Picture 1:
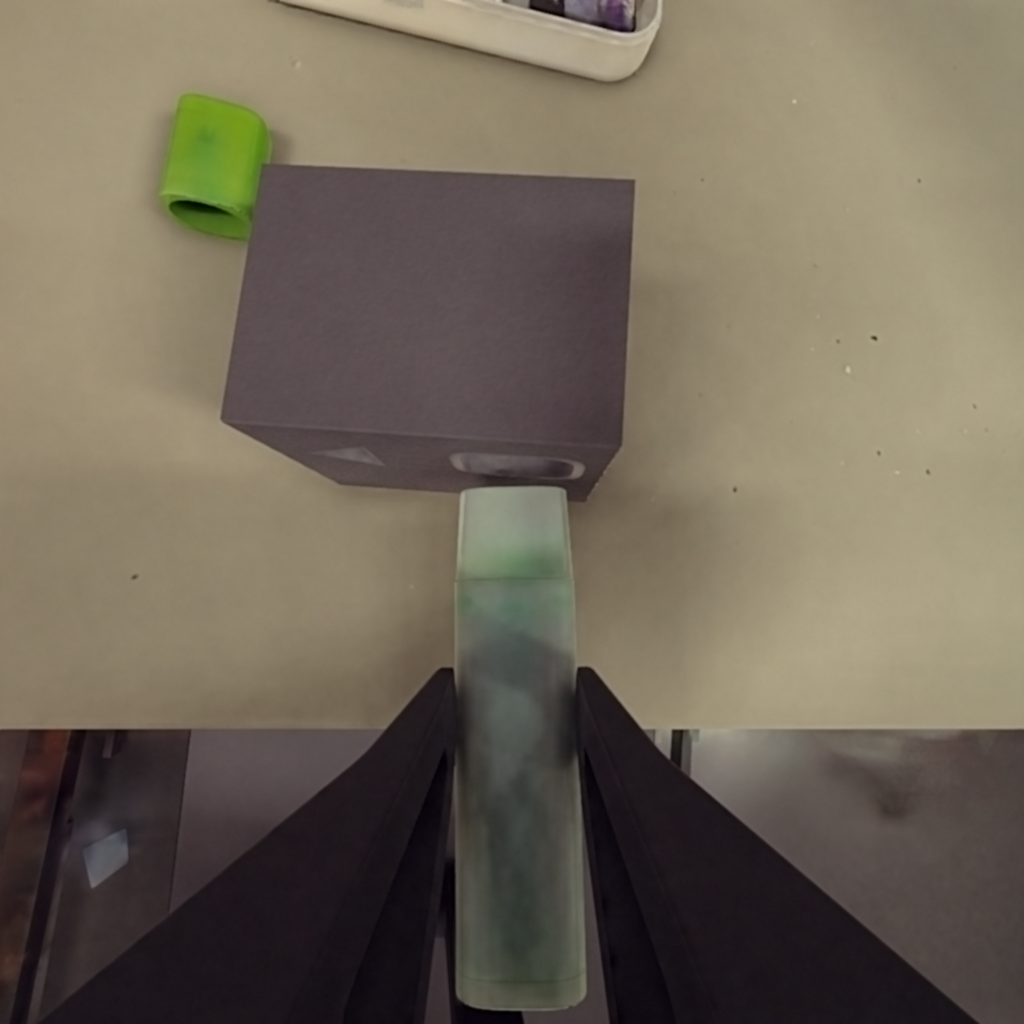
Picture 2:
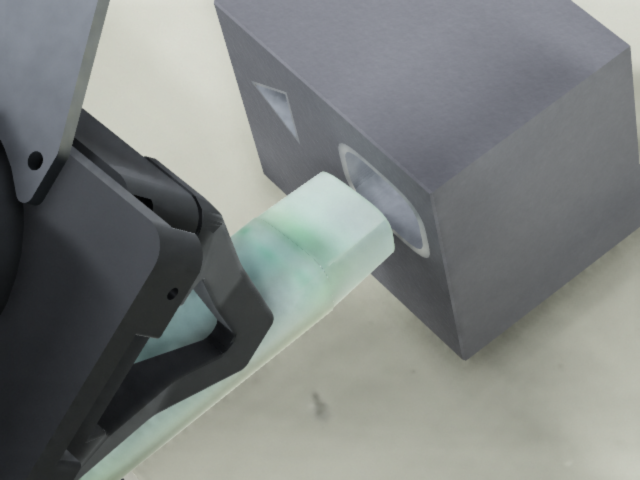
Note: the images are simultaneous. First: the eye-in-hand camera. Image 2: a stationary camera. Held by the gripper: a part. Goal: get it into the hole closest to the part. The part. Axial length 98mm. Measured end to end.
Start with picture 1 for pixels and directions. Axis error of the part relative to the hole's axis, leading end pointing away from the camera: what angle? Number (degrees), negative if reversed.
3.9

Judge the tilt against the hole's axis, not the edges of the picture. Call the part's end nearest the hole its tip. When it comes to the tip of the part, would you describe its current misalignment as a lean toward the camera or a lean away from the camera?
Away

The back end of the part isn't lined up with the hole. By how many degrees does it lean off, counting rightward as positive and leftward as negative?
+5.3°

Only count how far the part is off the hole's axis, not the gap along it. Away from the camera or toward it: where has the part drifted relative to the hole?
Toward it
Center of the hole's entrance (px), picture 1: [517, 467]
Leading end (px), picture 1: [513, 495]
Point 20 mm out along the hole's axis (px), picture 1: [510, 549]
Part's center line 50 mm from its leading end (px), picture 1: [517, 720]
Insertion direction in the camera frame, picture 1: [0.08, -0.99, 0.14]
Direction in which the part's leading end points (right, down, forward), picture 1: [-0.02, -0.98, 0.20]
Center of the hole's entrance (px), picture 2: [383, 200]
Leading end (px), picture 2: [357, 212]
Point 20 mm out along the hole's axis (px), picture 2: [316, 249]
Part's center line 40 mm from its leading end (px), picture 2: [228, 315]
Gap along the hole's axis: 7.3 mm
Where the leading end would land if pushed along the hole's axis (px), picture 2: [381, 194]
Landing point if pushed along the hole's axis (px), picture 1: [515, 464]
